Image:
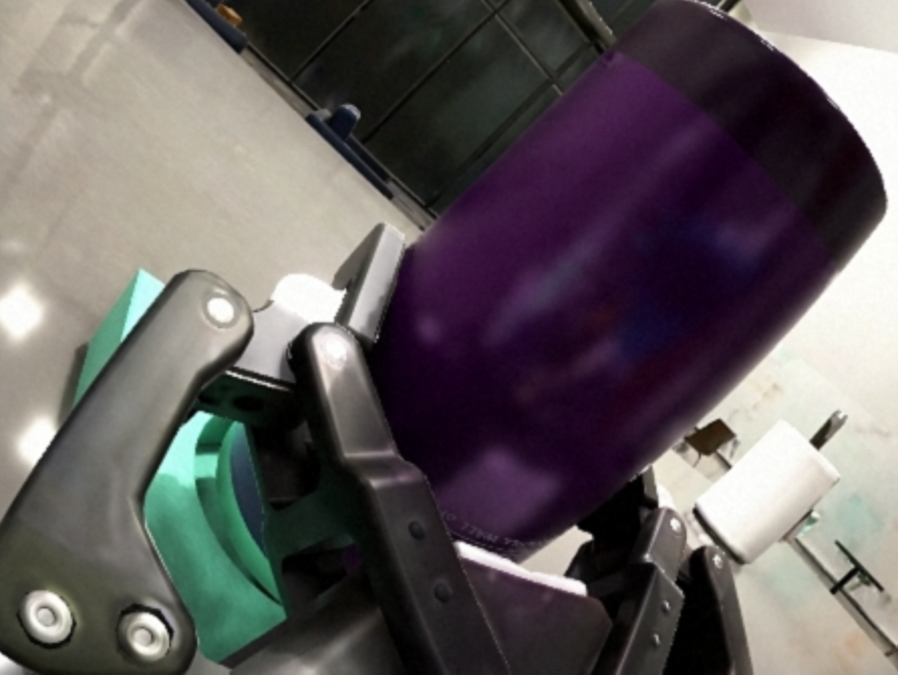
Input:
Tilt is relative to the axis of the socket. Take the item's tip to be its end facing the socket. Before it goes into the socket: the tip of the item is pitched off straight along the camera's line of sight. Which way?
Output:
Away from the lens
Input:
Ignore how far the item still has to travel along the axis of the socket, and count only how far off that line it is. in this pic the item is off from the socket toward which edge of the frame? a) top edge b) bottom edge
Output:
b
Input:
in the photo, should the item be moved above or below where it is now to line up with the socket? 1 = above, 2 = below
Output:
1
